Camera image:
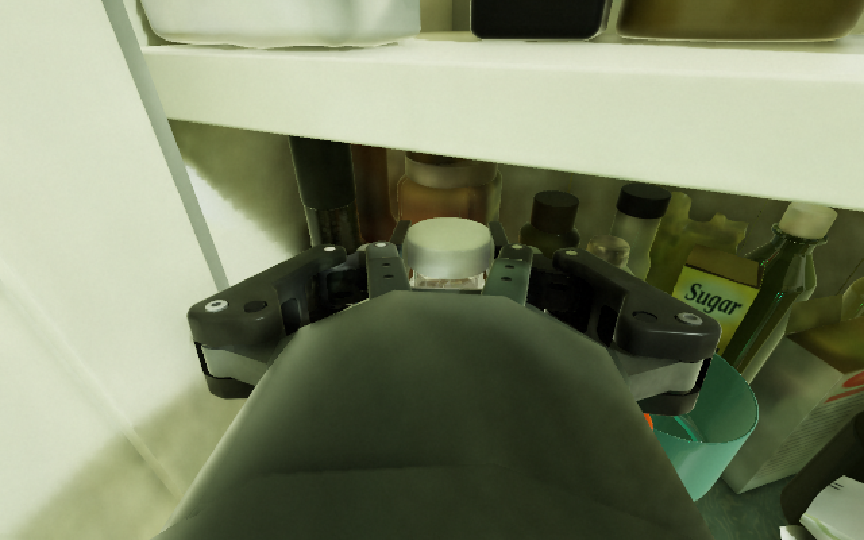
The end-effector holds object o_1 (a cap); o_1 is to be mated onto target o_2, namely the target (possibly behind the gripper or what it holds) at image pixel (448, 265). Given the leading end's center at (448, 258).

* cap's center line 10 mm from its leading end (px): (449, 239)
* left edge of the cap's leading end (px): (406, 257)
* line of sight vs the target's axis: 57°
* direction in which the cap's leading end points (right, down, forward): [0.00, 0.88, 0.48]
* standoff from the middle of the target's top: 0.0040 m
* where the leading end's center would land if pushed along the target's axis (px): (448, 265)

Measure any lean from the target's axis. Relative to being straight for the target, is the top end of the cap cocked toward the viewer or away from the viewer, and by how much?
Away from the viewer, 5°
